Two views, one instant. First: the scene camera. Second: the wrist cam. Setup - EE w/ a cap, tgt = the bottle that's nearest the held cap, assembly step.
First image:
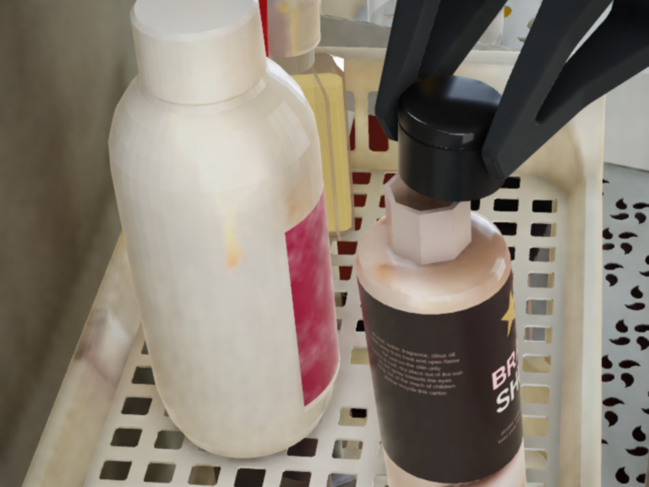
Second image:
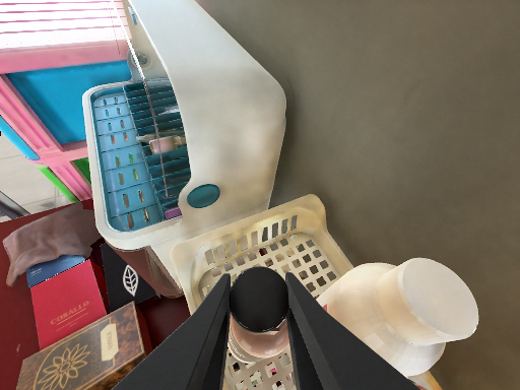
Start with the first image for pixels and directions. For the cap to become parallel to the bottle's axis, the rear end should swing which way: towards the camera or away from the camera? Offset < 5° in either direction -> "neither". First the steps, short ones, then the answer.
If it were straight, the cap would be seen about 54° from end-on
It's seen about 56° from end-on
Its rear end leans 56 - 54 = 2° away from the camera, so its lower end points towards the camera
Final answer: neither
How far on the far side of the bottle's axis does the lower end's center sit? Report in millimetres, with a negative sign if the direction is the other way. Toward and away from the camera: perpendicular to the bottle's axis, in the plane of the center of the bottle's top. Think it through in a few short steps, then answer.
The first image: lower end at (451, 170), bottle at (426, 188)
The second image: lower end at (256, 303), bottle at (270, 308)
Let g be the gap along the axis, d the offset away from the first image's camera, and s the offset to the right in the first image
s ≈ 6.3 mm
In the first image it looks 4.1 mm out along the axis: 0.8 g + 0.6 d - 0.01 s = 4.1
In the second image it looks -6.6 mm across the axis (right is positive): 0.93 d - 0.38 s = -6.6
Solving: g = 8.6 mm, d = -4.5 mm
Final answer: -4.5
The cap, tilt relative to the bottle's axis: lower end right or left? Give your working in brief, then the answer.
Lower end at (451, 170)
10 mm back along its center line: (455, 135)
If it were straight, that would be at (451, 136)
The difference has a component of 4.1 px right
At about 4.18 px/mm, that's 4.1 / 4.18 = 1.0 mm
Its rear end leans asin(1.0 / 10) = 6° that way, so its lower end points left
Final answer: Left
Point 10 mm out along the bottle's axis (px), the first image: (425, 155)
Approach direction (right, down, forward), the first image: [0.07, 0.78, 0.62]
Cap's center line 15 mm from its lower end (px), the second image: (257, 299)
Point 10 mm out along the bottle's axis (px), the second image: (272, 304)
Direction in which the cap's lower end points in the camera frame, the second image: [-0.02, 0.54, 0.84]
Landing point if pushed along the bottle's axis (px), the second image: (255, 307)
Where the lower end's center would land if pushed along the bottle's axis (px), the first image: (452, 198)
